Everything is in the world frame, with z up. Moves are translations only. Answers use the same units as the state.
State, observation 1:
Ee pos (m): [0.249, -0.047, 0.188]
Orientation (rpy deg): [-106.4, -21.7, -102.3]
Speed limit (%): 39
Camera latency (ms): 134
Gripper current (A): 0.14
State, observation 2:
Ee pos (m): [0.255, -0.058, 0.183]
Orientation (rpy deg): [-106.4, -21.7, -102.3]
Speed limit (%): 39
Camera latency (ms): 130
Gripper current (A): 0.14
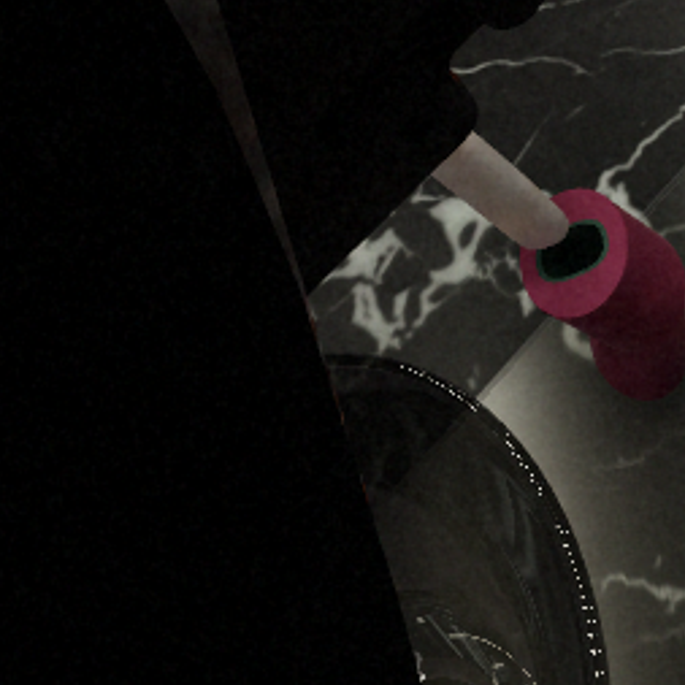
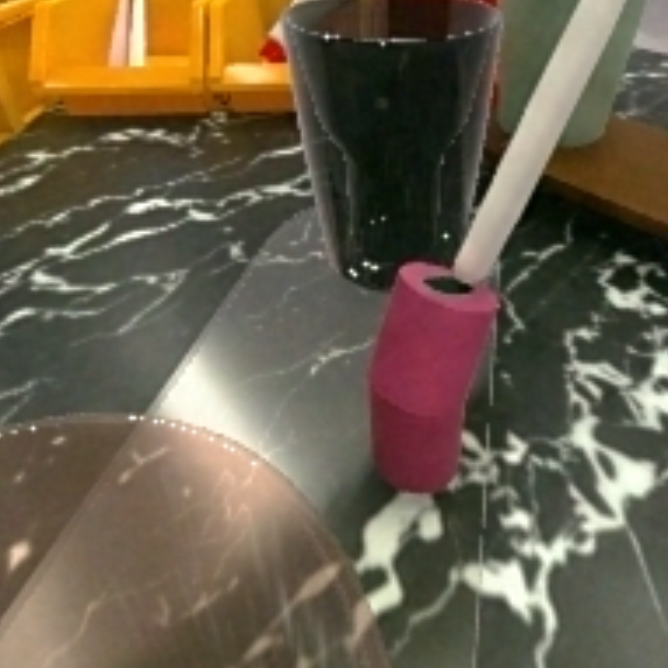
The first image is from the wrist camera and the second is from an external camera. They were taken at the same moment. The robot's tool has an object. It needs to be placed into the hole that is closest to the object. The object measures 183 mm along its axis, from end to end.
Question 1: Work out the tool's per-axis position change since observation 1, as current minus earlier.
[0.006, -0.011, -0.005]
